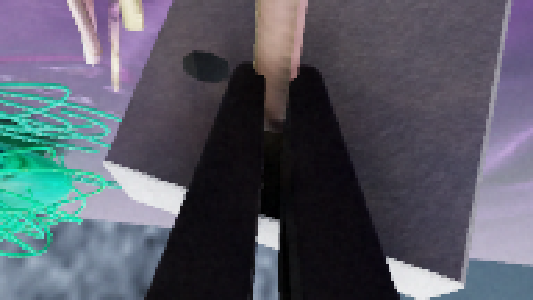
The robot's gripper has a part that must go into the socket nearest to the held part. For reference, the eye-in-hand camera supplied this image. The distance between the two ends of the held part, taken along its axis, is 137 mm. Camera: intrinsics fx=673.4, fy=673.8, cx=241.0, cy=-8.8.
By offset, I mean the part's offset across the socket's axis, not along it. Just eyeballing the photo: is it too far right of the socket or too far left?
It's too far right.

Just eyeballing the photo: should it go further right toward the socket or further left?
It should go further left.

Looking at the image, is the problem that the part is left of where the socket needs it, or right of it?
It's right of it.

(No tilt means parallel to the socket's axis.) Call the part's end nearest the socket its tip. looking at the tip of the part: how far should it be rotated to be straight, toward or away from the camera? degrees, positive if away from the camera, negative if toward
+3.6°

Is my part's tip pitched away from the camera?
No.

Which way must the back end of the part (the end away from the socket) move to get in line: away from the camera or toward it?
Toward it

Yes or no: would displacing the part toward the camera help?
No
